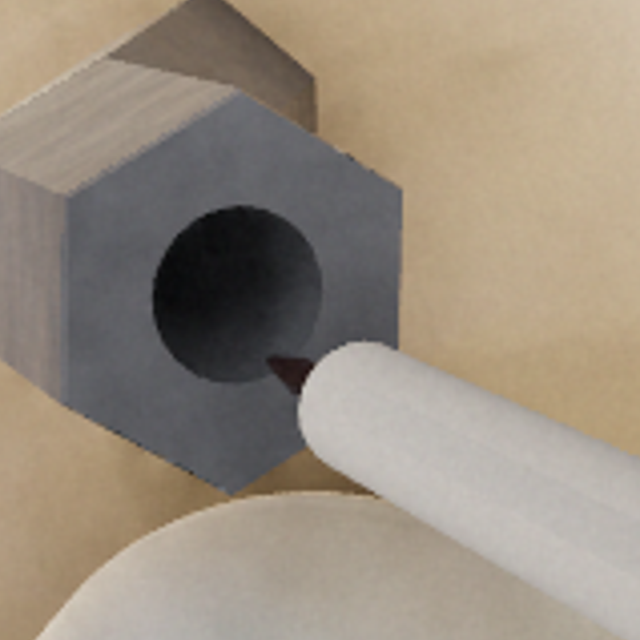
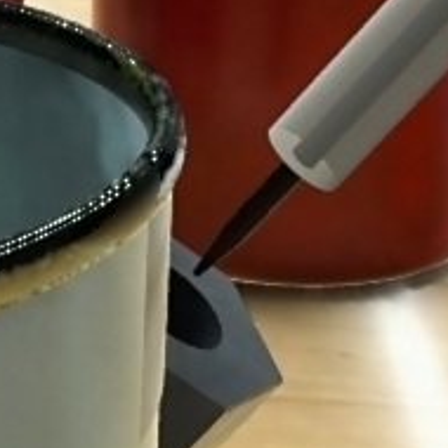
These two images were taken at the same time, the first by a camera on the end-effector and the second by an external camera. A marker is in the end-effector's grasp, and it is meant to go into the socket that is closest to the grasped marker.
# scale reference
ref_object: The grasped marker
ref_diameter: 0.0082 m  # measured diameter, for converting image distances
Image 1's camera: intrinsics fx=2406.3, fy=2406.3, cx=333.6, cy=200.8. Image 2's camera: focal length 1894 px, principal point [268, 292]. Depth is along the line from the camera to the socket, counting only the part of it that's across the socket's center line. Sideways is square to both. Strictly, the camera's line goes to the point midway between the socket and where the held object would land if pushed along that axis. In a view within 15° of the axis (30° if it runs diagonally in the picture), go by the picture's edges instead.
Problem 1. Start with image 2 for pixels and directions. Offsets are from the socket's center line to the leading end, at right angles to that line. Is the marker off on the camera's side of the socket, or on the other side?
the camera's side
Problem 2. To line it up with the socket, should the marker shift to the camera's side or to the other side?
the other side
